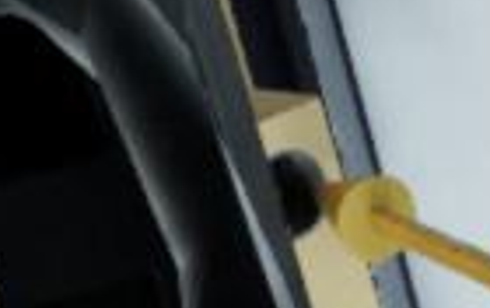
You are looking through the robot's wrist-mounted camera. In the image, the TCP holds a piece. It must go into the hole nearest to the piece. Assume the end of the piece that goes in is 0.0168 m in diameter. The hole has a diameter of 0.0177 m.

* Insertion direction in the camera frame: [-0.49, 0.00, 0.87]
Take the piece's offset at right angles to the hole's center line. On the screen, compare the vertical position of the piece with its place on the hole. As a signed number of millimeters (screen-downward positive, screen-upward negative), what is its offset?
-2.6 mm
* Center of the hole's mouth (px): (288, 196)
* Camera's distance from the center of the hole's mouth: 33.2 cm
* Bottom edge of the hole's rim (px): (280, 237)
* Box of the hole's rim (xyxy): [252, 154, 324, 237]
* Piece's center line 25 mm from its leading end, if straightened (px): (376, 201)
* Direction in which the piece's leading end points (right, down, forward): [-0.35, -0.05, 0.93]
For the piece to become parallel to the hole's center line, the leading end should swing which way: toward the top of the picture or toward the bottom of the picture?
Down
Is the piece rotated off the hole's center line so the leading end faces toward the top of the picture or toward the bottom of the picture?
Up
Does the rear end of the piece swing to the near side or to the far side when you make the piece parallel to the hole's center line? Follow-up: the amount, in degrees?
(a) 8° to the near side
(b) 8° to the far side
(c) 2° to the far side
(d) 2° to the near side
b
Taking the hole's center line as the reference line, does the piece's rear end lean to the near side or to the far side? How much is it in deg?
8° to the near side
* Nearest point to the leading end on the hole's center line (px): (294, 197)
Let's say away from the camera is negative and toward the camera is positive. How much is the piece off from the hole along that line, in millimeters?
-4.5 mm
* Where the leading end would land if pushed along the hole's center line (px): (309, 187)
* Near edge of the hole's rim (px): (252, 188)
